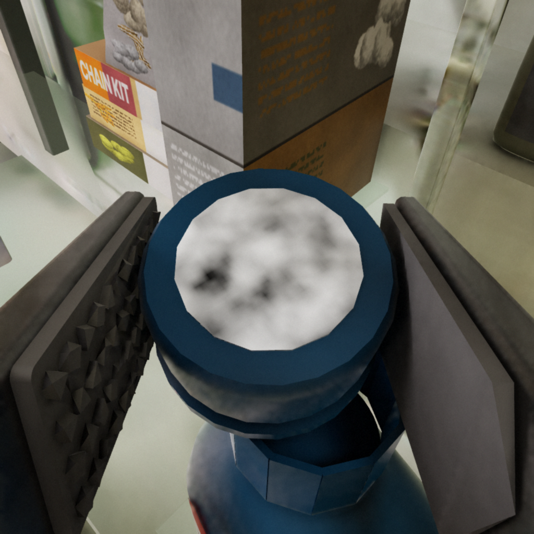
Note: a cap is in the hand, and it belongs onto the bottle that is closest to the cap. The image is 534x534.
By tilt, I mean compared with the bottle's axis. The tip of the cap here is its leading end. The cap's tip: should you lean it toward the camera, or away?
toward
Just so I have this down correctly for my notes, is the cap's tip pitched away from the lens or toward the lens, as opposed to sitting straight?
Away
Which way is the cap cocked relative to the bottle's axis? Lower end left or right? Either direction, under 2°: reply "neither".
neither
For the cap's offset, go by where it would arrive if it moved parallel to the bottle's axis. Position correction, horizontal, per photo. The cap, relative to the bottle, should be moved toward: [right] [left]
Right
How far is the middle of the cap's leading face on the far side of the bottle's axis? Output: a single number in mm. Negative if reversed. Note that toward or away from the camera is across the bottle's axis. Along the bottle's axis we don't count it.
5.9
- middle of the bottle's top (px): (317, 380)
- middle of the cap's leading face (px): (266, 326)
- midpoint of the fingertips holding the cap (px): (268, 257)
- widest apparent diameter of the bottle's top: 186 px
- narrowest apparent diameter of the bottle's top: 161 px
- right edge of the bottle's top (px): (410, 392)
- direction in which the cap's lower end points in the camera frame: [-0.01, 0.50, 0.87]
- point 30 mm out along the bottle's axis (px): (337, 275)
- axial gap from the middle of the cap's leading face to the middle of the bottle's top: 7.5 mm
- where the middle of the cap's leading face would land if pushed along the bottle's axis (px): (265, 348)
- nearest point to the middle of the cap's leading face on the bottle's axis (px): (321, 359)
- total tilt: 15°
